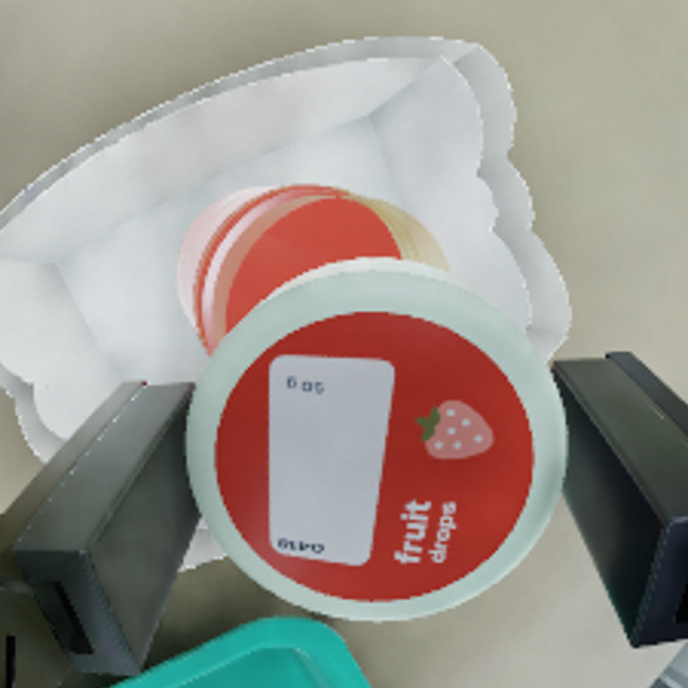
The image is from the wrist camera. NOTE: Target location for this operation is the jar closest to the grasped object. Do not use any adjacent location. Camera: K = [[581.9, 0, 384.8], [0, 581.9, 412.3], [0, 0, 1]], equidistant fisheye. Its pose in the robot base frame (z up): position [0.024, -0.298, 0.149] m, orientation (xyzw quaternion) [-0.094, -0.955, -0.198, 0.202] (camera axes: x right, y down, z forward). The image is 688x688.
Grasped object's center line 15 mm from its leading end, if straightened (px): (419,464)
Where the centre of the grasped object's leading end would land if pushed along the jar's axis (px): (334,389)
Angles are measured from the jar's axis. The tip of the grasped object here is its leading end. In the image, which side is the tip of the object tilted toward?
Right
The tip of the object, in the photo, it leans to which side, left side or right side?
right
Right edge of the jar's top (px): (457,310)
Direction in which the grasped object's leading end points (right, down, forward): [-0.01, -0.34, 0.94]
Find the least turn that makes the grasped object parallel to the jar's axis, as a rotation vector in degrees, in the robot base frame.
[-5, -24, 0]
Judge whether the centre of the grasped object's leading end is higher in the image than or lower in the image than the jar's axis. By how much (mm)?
Lower, 13.3 mm
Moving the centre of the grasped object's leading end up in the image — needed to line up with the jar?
Yes
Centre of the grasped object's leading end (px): (376,427)
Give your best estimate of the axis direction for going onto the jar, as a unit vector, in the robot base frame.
[0.00, 0.00, -1.00]
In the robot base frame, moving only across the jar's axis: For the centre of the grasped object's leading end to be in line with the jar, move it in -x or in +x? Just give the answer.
-x
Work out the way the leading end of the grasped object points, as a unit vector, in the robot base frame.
[-0.41, 0.08, -0.91]
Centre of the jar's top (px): (349,321)
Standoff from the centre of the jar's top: 20.0 mm
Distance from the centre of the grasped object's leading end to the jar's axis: 13.7 mm
